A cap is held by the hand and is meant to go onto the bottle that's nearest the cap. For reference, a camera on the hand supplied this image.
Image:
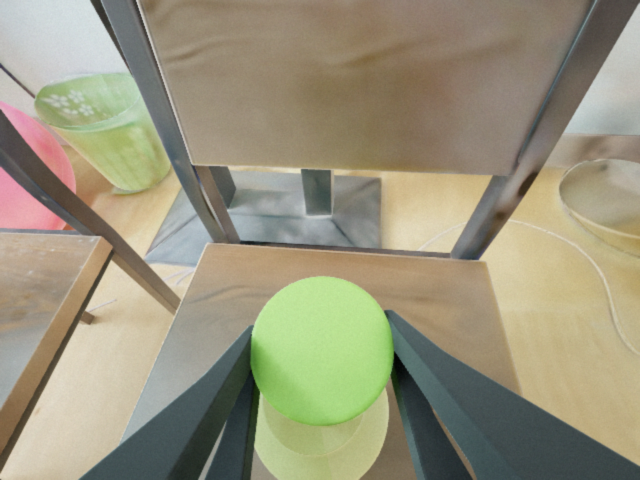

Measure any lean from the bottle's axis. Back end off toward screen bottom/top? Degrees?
Toward screen bottom, 2°
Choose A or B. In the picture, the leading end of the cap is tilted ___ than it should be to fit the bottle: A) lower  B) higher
B
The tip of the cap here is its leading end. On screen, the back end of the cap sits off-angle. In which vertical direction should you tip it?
Up
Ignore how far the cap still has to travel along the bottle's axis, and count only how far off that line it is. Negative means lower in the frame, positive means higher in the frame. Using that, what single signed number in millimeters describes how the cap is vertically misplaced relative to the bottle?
+11.4 mm
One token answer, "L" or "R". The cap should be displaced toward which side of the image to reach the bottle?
L
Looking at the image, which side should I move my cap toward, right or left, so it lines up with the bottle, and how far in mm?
Left, 4.5 mm
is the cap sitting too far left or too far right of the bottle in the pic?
too far right
